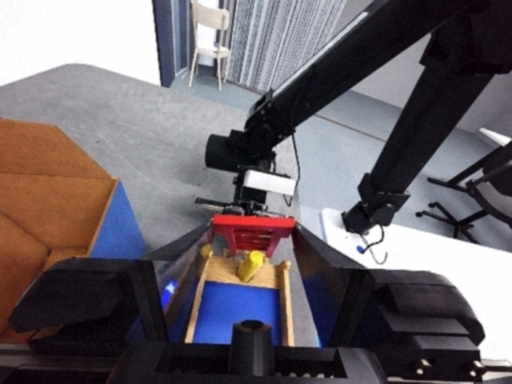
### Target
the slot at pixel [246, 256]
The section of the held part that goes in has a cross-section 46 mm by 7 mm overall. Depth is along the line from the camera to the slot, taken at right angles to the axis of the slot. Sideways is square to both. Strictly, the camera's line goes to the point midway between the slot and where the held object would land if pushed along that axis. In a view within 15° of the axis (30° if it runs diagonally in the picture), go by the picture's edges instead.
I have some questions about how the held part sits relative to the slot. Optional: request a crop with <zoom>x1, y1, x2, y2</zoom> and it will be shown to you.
<zoom>210, 160, 330, 280</zoom>
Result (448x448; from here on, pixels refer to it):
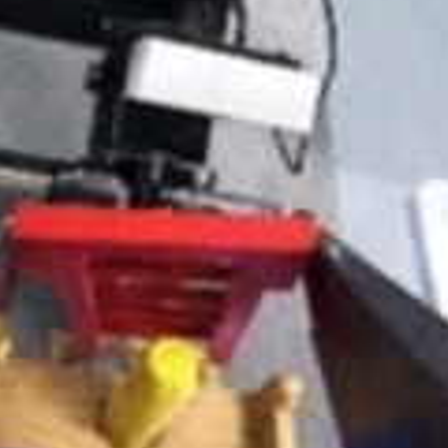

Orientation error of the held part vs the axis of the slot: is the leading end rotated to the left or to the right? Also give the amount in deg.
Right, 7°

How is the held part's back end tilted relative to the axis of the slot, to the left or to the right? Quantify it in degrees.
Left, 7°

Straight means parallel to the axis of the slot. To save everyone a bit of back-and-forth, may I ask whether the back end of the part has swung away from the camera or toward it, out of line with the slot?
Toward

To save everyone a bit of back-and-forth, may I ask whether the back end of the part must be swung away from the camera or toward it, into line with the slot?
Away

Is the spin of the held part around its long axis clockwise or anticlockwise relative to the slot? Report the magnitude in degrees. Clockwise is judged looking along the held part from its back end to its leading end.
Anticlockwise, 2°

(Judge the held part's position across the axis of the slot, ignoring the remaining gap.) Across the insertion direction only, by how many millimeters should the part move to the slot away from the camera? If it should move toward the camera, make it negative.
+7.1 mm

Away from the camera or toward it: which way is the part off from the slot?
toward

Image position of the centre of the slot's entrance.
(135, 361)

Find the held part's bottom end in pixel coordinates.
(153, 354)

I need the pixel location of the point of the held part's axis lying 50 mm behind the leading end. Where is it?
(157, 307)

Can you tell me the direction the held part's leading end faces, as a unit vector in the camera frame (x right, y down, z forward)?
[-0.04, 0.53, 0.85]

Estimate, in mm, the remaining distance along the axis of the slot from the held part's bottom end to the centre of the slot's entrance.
Unclear from this far: about 22 to 49 mm. A closer look would settle it.

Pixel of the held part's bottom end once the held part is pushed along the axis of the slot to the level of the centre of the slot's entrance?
(134, 384)

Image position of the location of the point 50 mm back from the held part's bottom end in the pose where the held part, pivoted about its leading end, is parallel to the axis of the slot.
(201, 280)
